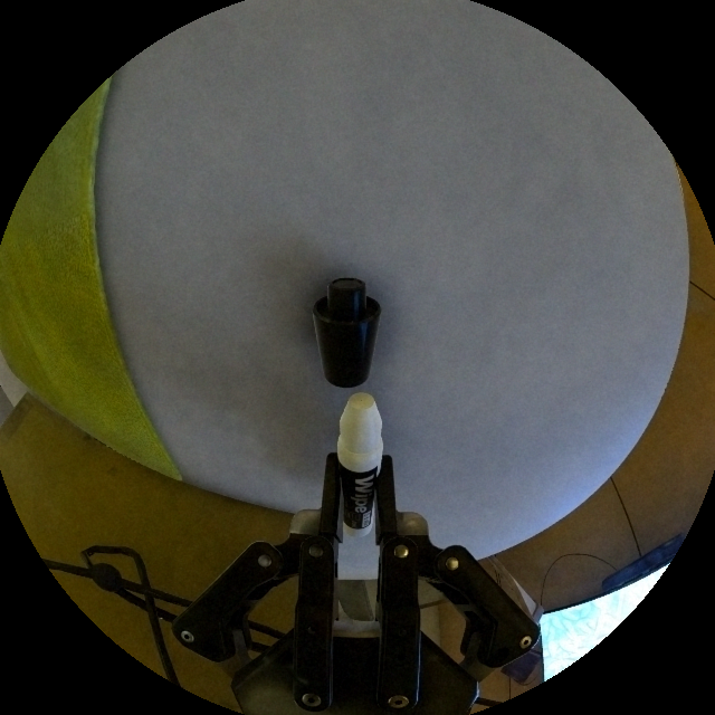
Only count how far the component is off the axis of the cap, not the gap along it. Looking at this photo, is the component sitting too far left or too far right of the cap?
It's sitting too far right.
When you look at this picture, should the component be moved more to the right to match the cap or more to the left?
left
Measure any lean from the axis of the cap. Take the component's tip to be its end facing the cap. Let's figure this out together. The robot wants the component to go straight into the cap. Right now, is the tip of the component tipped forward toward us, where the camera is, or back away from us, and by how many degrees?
Back away from us, 5 degrees.
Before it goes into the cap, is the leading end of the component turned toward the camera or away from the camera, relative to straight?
away
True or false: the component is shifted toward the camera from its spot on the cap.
True
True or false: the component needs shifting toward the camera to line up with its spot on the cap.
False
